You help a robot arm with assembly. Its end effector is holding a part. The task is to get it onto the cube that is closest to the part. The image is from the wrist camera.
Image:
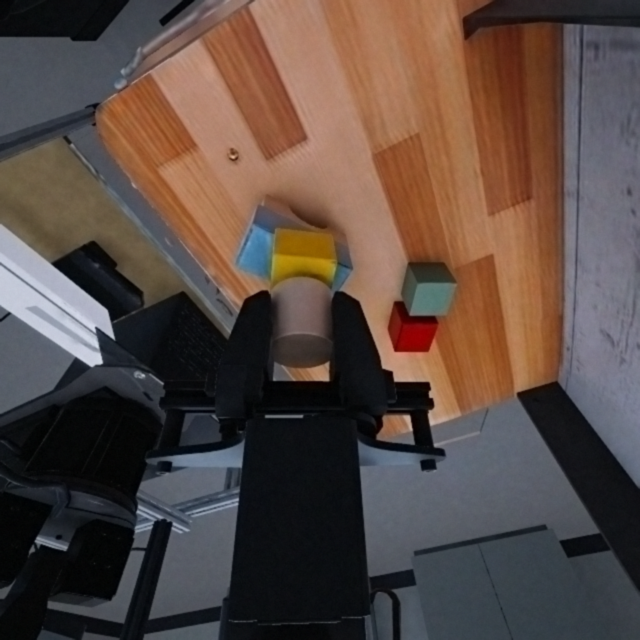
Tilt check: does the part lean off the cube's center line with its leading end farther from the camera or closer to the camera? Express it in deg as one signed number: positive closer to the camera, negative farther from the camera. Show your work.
If it were straight, the part would be seen about 36° from end-on
It's seen about 50° from end-on
Its tail end leans 50 - 36 = 14° farther from the camera, so its leading end points closer to the camera
Answer: 14
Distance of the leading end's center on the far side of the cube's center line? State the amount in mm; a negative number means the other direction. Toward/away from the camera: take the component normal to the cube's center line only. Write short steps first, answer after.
Leading end at [301, 296], cube at [301, 284]
Gap along the axis ≈ 5.4 mm
Pushed straight on, it lands at [301, 290]
Its miss has a component of 5.5 px farther from the camera
Scale that way ≈ 1.74 px/mm
Offset = 5.5 / 1.74 = 3.2 mm
Answer: 3.2
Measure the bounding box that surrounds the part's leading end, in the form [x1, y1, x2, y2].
[269, 275, 332, 315]
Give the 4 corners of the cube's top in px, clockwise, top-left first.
[272, 254], [338, 261], [327, 310], [268, 305]
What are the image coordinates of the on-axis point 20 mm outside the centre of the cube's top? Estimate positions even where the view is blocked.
[302, 310]
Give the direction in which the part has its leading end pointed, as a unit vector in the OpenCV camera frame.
[-0.02, -0.81, 0.59]
